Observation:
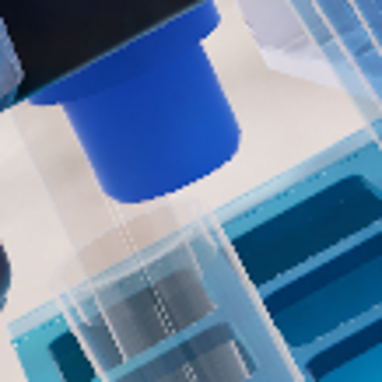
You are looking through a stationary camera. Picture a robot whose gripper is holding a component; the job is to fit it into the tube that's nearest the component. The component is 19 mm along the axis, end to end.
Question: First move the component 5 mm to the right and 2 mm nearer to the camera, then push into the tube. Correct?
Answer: No. That move goes the wrong way. Swing the component's back end 3.7° to the left and 2.0° nearer to the camera, pivoting on its leading end. Move the component 5 mm to the left and 2 mm nearer to the camera. Then push it straight in.
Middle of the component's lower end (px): (177, 172)
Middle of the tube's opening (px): (128, 245)
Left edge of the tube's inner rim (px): (60, 282)
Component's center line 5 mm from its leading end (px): (146, 104)
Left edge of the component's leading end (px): (108, 205)
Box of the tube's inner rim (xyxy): [60, 204, 196, 287]
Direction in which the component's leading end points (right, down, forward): [0.36, 0.86, 0.35]
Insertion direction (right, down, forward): [0.41, 0.83, 0.39]
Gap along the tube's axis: 2 mm
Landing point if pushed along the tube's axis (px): (194, 202)
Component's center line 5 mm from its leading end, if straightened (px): (142, 107)
